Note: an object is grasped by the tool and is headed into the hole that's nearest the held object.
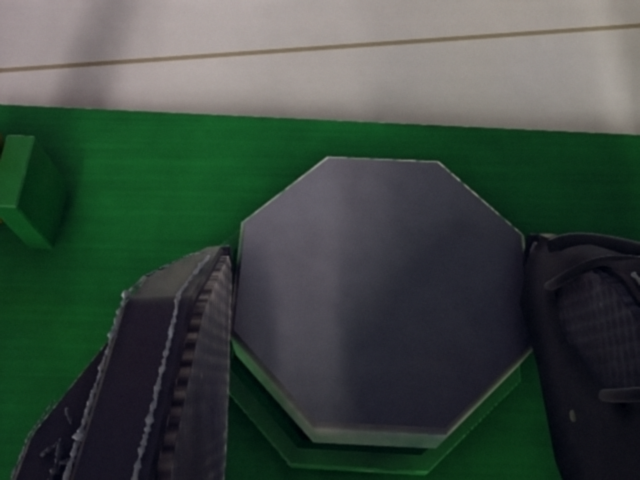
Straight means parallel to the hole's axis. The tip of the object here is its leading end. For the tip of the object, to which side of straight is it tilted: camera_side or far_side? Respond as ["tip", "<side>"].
["tip", "camera_side"]

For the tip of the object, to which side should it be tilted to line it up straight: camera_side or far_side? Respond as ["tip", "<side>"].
["tip", "far_side"]

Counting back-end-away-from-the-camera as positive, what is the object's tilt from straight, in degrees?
3 degrees

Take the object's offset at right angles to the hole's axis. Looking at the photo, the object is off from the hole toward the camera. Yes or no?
Yes

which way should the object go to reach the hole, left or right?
left
